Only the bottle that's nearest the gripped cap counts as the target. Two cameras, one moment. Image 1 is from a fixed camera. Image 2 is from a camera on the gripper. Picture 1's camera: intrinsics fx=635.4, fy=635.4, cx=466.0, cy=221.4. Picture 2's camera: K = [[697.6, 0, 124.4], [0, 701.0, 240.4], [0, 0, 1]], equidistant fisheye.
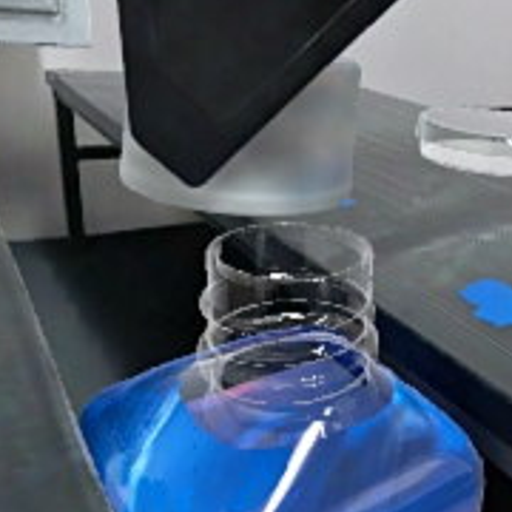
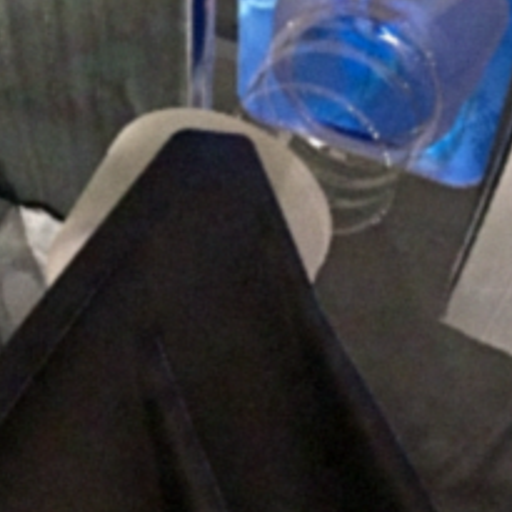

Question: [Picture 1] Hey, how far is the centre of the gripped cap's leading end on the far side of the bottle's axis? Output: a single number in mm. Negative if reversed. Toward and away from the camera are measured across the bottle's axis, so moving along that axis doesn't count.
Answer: -5.2
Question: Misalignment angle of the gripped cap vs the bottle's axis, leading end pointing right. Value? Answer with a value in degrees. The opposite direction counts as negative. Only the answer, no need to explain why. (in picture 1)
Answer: -5
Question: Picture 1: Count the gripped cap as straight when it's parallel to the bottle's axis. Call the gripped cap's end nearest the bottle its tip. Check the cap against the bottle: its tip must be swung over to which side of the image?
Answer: Right
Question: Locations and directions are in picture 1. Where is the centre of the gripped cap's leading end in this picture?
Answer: (241, 182)
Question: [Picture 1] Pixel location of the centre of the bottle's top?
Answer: (291, 247)
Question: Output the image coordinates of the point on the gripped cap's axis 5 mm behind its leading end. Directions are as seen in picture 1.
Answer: (243, 156)
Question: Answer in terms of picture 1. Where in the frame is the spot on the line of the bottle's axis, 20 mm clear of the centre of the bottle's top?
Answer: (293, 153)
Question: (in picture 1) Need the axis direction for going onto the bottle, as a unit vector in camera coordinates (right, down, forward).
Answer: [-0.10, 0.94, 0.31]
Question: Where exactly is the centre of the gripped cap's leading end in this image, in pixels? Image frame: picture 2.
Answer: (217, 203)
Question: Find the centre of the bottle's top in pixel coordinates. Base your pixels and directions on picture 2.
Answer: (307, 166)
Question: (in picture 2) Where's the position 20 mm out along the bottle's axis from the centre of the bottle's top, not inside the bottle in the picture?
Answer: (264, 241)
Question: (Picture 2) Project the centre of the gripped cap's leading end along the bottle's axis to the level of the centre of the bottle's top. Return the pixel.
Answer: (252, 151)
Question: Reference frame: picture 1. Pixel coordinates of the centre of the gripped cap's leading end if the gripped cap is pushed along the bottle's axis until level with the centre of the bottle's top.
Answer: (242, 257)
